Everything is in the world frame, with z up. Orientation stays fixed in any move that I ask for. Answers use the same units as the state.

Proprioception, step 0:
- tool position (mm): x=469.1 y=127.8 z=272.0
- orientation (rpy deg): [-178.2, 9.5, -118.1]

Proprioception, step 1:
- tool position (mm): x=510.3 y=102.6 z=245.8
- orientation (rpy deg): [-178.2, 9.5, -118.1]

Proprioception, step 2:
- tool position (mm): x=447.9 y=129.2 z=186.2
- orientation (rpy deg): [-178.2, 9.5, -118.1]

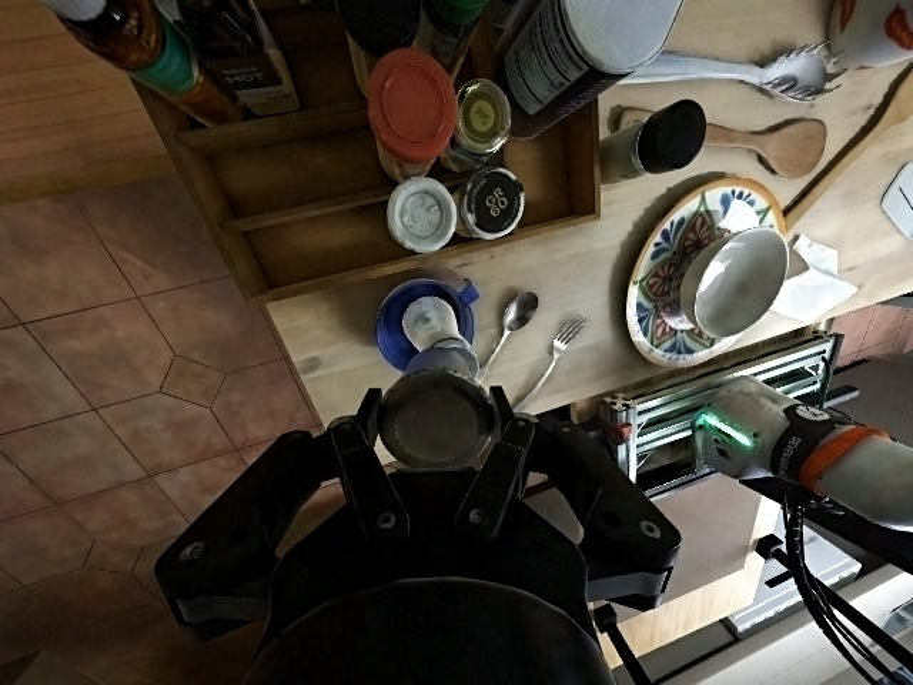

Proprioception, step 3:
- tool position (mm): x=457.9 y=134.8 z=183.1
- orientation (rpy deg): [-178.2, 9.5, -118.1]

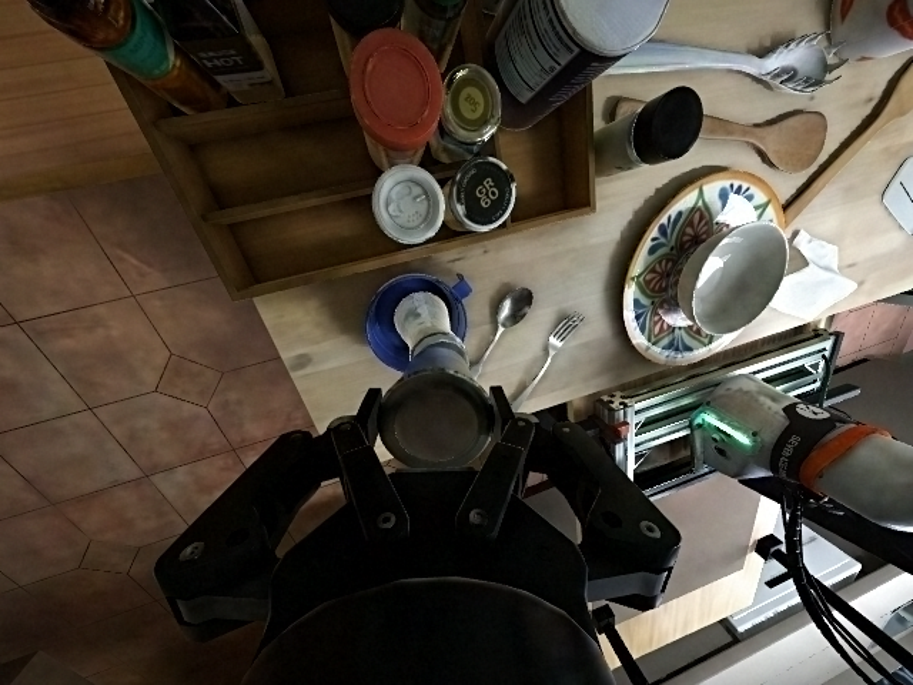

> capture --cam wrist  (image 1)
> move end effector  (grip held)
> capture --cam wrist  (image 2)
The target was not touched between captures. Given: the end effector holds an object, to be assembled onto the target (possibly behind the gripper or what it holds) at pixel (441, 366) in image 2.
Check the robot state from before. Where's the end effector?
x=457.9 y=134.8 z=183.1
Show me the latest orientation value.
[-178.2, 9.5, -118.1]
